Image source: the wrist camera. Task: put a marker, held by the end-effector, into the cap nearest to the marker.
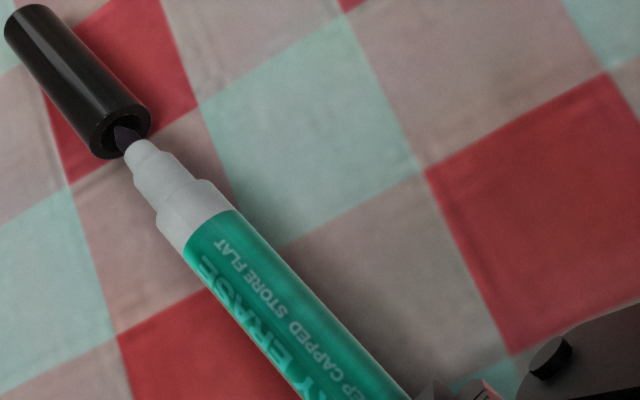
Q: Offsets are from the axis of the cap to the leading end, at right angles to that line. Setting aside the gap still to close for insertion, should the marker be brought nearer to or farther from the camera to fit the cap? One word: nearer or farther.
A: farther
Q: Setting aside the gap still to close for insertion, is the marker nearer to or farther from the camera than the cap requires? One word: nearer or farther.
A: nearer
